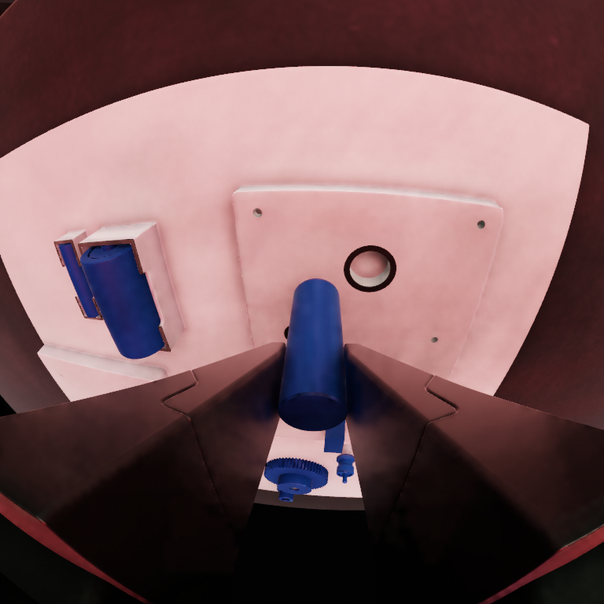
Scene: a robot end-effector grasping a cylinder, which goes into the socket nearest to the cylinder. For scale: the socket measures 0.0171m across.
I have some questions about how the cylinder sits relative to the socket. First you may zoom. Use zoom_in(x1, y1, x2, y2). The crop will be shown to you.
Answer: zoom_in(160, 180, 450, 470)
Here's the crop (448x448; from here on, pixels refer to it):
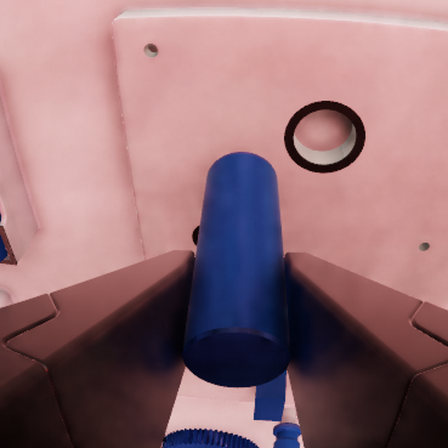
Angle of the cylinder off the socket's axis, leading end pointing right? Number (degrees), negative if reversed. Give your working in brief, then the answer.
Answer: Leading end at [241, 181]
30 mm back along its center line: [239, 274]
If it were straight, that would be at [229, 274]
The difference has a component of 10.0 px right
At about 5.54 px/mm, that's 10.0 / 5.54 = 1.8 mm
Its rear end leans asin(1.8 / 30) = 3° that way, so its leading end points left
=> -3
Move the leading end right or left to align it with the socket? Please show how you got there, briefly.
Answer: Leading end at [241, 181], socket at [325, 138]
Gap along the axis ≈ 21.6 mm
Pushed straight in, it lands at [247, 137]
Its miss has a component of 77.3 px left
Scale that way ≈ 3.7 px/mm
Offset = 77.3 / 3.7 = 20.9 mm
=> right
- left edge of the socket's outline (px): [293, 139]
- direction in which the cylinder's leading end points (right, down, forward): [0.05, -0.57, 0.82]
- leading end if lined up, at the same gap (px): [332, 183]
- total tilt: 3°
